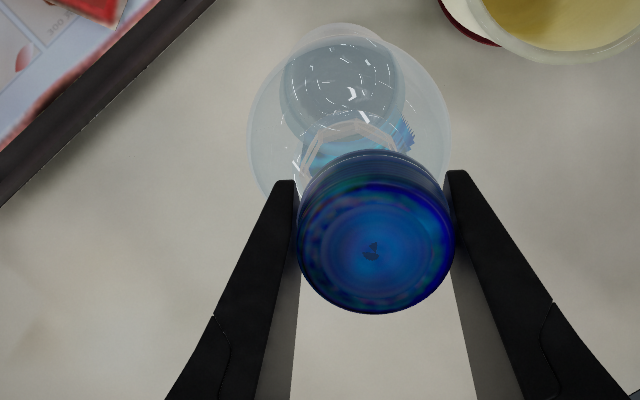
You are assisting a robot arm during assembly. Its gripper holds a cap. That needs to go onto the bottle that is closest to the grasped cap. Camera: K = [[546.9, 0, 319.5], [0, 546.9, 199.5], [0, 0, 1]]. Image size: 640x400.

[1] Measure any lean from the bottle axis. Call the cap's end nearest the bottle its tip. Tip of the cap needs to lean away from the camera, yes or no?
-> Yes

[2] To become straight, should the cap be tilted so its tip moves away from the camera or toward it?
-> It should be tilted so its tip moves away from the camera.

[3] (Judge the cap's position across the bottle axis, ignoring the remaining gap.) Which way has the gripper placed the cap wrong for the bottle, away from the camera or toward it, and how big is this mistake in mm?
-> Away from the camera, 2.3 mm.

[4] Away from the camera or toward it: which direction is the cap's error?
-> Away from the camera.

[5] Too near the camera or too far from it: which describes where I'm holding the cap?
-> Too far from it.

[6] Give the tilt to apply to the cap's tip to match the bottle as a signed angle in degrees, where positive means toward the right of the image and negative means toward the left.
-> -2.1°

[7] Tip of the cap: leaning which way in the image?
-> Right

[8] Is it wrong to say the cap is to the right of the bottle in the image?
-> No

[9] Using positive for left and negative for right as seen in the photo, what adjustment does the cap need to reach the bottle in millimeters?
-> +3.1 mm
